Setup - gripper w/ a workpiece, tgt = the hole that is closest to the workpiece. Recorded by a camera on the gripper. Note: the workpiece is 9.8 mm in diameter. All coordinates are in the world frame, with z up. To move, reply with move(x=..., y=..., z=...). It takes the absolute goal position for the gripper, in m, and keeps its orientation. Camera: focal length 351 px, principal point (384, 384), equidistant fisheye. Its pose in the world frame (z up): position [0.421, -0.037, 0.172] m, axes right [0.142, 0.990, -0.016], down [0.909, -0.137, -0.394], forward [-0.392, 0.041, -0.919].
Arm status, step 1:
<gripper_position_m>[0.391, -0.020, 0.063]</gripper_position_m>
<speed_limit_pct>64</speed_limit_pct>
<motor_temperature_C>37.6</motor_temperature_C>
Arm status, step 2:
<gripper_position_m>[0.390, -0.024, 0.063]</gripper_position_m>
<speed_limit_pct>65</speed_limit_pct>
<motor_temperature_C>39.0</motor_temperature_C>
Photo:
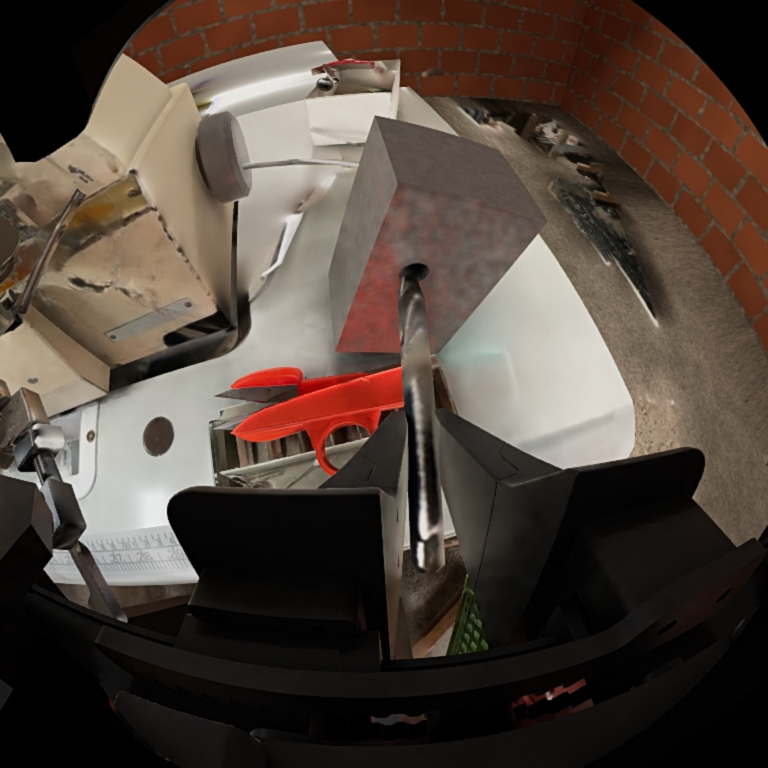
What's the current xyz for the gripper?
[0.390, -0.024, 0.063]
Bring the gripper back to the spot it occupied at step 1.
move(x=0.391, y=-0.020, z=0.063)
